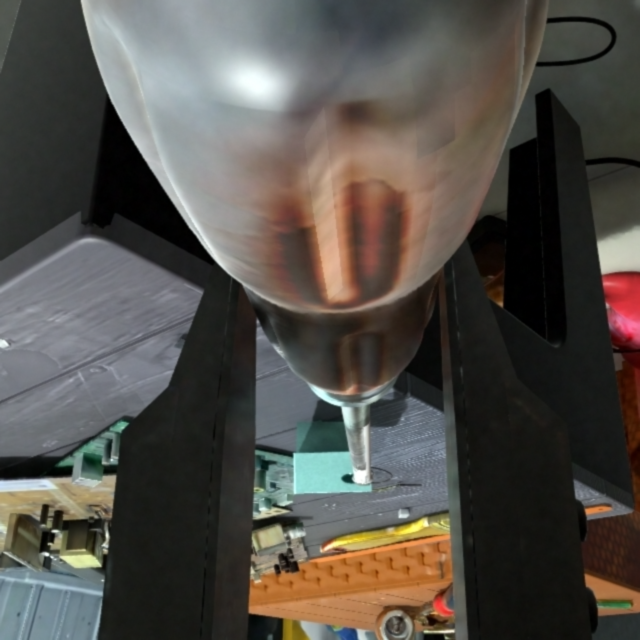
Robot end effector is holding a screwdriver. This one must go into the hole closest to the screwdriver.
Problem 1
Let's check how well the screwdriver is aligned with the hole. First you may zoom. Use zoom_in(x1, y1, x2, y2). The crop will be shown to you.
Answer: zoom_in(320, 420, 420, 520)
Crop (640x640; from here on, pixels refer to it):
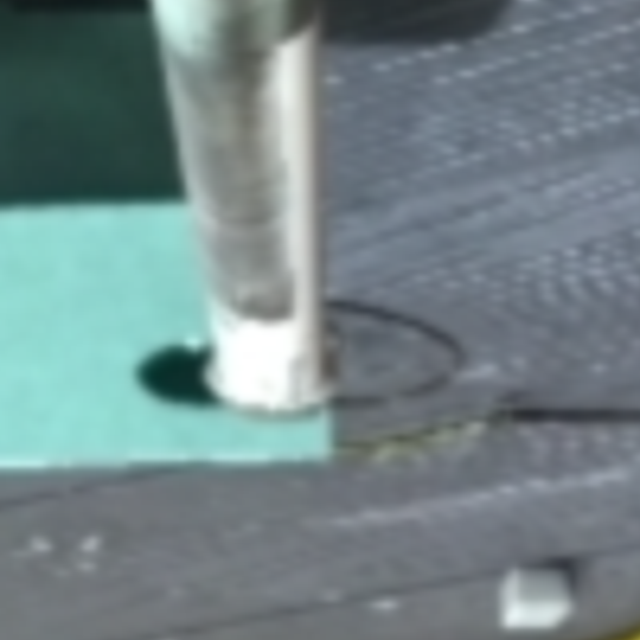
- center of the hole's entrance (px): (203, 374)
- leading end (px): (277, 415)
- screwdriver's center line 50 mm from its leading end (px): (268, 325)
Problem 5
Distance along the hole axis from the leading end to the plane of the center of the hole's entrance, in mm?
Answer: Unclear from nearly end-on: about 0 to 15 mm. A look from the side would settle it.
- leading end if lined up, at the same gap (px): (205, 374)
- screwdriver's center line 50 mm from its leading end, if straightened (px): (317, 410)
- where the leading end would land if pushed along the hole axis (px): (275, 415)
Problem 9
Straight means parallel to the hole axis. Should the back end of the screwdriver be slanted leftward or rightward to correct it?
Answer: It should be slanted rightward.
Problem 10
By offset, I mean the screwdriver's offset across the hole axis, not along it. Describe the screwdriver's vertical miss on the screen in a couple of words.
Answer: Too far down
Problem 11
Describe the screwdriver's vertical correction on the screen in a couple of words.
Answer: Move it up
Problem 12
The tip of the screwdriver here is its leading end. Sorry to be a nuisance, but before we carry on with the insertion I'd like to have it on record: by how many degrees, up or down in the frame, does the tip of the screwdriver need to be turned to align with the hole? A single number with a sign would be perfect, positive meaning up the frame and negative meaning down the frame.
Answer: +5.9°
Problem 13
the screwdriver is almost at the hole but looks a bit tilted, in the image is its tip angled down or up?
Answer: its tip is angled down.
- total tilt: 6.8 degrees
